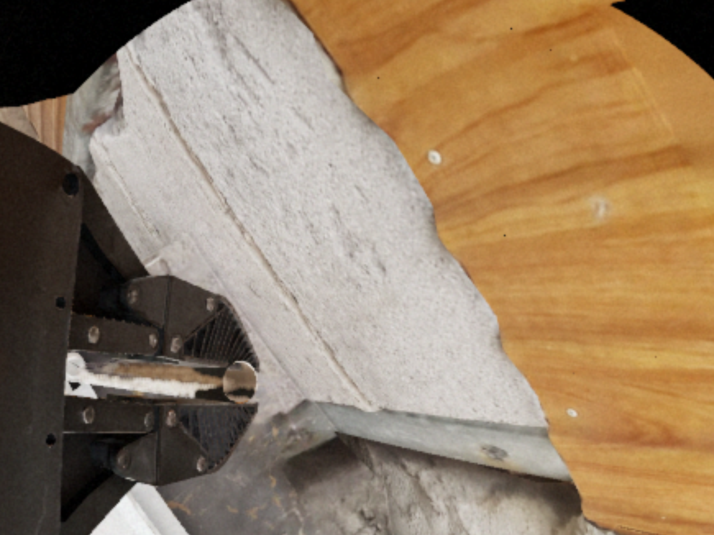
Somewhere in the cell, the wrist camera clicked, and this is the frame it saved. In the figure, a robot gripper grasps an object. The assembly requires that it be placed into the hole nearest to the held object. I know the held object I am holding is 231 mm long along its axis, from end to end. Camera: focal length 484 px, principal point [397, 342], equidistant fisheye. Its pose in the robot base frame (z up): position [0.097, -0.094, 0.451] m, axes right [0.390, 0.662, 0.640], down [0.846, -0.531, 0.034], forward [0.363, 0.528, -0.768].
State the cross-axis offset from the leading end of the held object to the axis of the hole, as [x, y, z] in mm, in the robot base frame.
[-6.4, -6.1, 0.0]
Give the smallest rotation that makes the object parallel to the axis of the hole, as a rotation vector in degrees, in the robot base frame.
[12, -2, 0]
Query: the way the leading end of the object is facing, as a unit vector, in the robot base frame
[-0.04, -0.20, -0.98]
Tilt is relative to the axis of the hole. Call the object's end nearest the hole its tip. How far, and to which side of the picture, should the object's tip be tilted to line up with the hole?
11° to the right
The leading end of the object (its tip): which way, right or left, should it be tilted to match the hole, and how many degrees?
Right, 11°
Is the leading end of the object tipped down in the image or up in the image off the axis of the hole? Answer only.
down
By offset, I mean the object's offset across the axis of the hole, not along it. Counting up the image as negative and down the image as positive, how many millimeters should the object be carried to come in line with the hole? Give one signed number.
-2.5 mm
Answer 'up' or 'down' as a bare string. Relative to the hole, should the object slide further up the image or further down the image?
up
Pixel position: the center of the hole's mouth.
[74, 369]
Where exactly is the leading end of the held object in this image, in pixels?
[85, 372]
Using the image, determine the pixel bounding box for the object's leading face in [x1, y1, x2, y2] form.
[76, 362, 94, 383]
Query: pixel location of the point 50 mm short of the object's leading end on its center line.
[102, 374]
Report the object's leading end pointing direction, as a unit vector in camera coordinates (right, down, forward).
[-0.78, 0.04, 0.63]
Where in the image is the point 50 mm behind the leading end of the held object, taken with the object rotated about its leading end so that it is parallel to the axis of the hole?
[89, 379]
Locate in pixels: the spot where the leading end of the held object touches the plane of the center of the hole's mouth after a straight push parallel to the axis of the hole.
[85, 371]
